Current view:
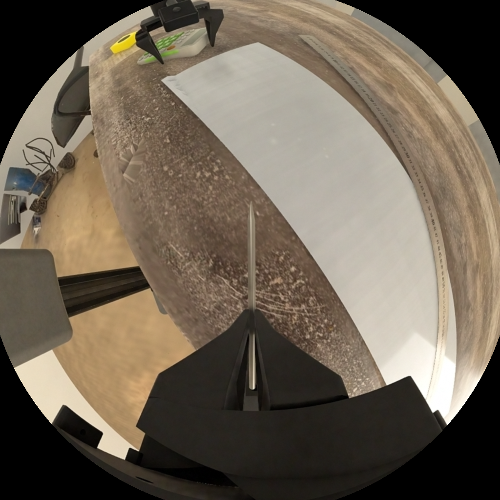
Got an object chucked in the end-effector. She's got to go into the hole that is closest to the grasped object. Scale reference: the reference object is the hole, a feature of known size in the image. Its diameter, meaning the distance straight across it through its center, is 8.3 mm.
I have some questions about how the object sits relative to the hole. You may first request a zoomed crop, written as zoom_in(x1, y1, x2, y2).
zoom_in(200, 320, 300, 420)
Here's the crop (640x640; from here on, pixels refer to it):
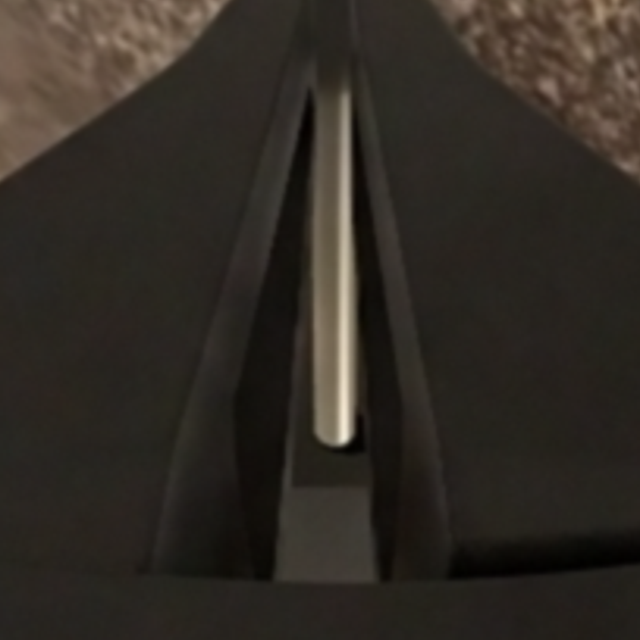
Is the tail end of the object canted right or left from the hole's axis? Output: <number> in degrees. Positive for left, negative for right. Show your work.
Leading end at (335, 436)
50 mm back along its center line: (333, 81)
If it were straight, that would be at (324, 79)
The difference has a component of 9.2 px right
At about 10.08 px/mm, that's 9.2 / 10.08 = 0.9 mm
Its tail end leans asin(0.9 / 50) = 1° that way, so its leading end points left
=> -1
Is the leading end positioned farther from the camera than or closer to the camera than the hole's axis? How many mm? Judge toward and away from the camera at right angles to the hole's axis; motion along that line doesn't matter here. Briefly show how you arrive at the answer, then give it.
Leading end at (335, 436), hole at (351, 433)
Gap along the axis ≈ 6.0 mm
Pushed straight in, it lands at (336, 469)
Its miss has a component of 35.0 px closer to the camera
Scale that way ≈ 5.22 px/mm
Offset = 35.0 / 5.22 = 6.7 mm
=> 6.7 mm closer
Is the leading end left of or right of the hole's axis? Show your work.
Leading end at (335, 436), hole at (351, 433)
Gap along the axis ≈ 6.0 mm
Pushed straight in, it lands at (336, 469)
Its miss has a component of 16.2 px left
Scale that way ≈ 8.31 px/mm
Offset = 16.2 / 8.31 = 1.9 mm
=> left
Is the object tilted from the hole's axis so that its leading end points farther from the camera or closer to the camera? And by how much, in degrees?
1° farther
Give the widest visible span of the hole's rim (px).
66
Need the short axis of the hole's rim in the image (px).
41
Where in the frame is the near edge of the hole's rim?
(352, 455)
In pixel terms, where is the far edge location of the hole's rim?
(350, 413)
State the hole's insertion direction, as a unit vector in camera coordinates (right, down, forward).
[0.03, 1.00, 0.00]
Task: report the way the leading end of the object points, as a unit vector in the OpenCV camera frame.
[0.01, 1.00, 0.01]
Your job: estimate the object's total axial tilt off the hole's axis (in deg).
1
